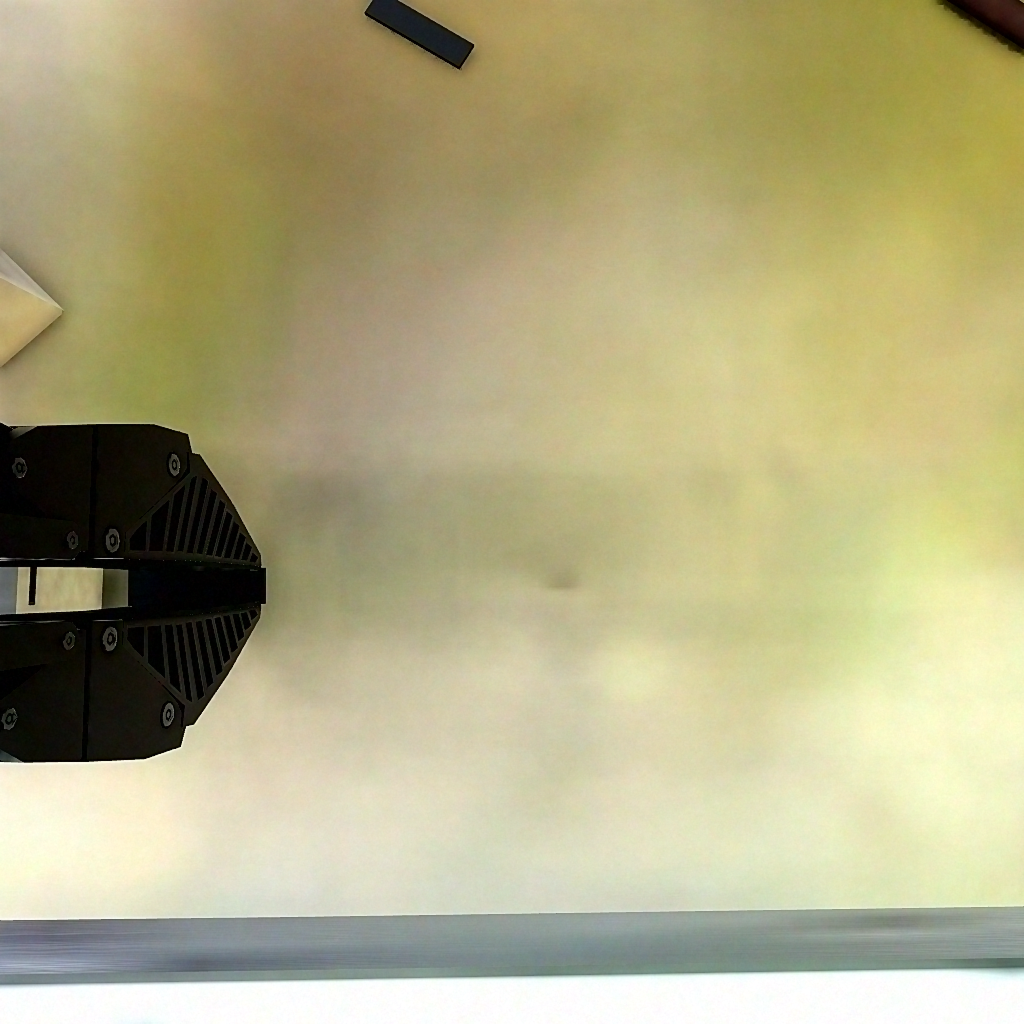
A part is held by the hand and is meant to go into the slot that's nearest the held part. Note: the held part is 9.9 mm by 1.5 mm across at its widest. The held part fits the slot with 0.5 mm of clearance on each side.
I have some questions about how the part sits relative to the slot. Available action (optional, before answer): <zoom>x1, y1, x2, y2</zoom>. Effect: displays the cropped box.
<zoom>0, 460, 300, 760</zoom>
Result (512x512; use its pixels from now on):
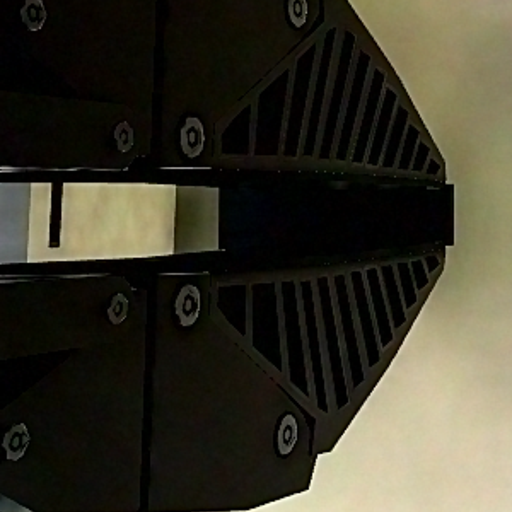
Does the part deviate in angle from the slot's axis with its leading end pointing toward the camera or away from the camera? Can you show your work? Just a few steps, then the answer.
If it were straight, the part would be seen about 65° from end-on
It's seen about 61° from end-on
Its rear end leans 65 - 61 = 4° toward the camera, so its leading end points away from the camera
Answer: away
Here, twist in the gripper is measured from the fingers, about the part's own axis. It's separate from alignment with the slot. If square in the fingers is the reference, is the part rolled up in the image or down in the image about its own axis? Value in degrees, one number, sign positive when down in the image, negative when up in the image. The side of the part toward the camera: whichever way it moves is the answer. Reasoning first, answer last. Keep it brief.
Across its leading end, its midline runs from (220, 249) to (220, 187)
Square in the fingers, that would run from (219, 249) to (221, 187)
So it's rolled about 2° down in the image
Answer: 2
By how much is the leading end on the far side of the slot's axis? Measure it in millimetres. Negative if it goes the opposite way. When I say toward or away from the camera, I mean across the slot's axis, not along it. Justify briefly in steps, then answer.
Leading end at (220, 218), slot at (56, 207)
Gap along the axis ≈ 23.9 mm
Pushed straight in, it lands at (70, 218)
Its miss has a component of 14.5 px away from the camera
Scale that way ≈ 3.8 px/mm
Offset = 14.5 / 3.8 = 3.8 mm
Answer: 3.8
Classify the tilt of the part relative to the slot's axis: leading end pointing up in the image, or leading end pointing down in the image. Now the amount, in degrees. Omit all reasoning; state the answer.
down, 1°
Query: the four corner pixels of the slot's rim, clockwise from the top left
(53, 173), (62, 173), (59, 242), (49, 242)
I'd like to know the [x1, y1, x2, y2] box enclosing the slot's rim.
[49, 173, 62, 242]
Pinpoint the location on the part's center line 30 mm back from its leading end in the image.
(404, 215)
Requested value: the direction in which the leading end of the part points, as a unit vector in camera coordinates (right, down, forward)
[-1.00, 0.02, 0.03]
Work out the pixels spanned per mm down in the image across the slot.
6.4
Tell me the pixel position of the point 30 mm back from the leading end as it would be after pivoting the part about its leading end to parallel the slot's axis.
(407, 218)
